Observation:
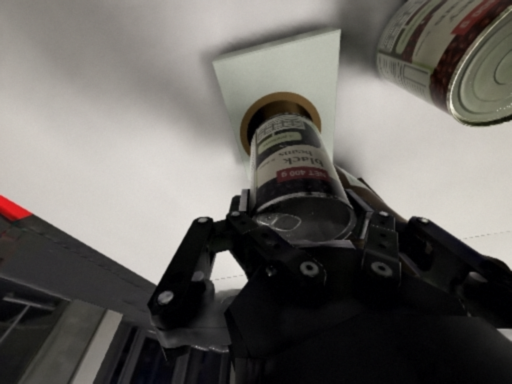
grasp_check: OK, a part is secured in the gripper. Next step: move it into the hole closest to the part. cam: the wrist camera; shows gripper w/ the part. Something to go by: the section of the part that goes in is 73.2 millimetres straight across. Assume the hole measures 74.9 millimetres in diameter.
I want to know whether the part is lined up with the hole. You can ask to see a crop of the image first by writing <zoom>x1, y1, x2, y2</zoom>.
<zoom>180, 80, 410, 310</zoom>
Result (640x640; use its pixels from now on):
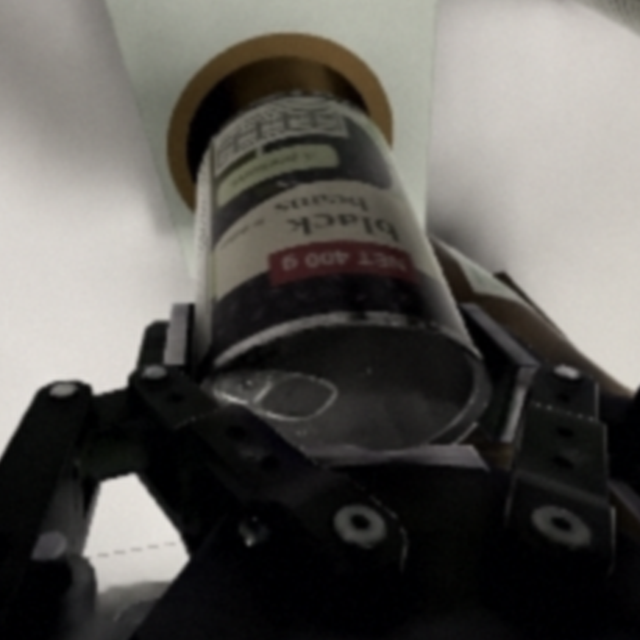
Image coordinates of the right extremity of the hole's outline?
(372, 132)
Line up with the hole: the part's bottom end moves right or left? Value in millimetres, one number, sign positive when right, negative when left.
-3.3
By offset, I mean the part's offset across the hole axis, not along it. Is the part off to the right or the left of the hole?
It's off to the right.
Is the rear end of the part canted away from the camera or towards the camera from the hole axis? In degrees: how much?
Away, 4.9°
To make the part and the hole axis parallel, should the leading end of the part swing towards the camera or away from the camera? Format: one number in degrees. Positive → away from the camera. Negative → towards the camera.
4.9
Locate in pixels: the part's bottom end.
(291, 180)
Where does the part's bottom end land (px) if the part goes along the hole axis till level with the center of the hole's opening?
(288, 160)
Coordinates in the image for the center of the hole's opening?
(278, 153)
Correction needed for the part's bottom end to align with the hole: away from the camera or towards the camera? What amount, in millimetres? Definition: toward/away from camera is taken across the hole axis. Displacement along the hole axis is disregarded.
Towards, 4.0 mm
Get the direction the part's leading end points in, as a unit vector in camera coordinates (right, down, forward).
[-0.01, -0.73, 0.68]
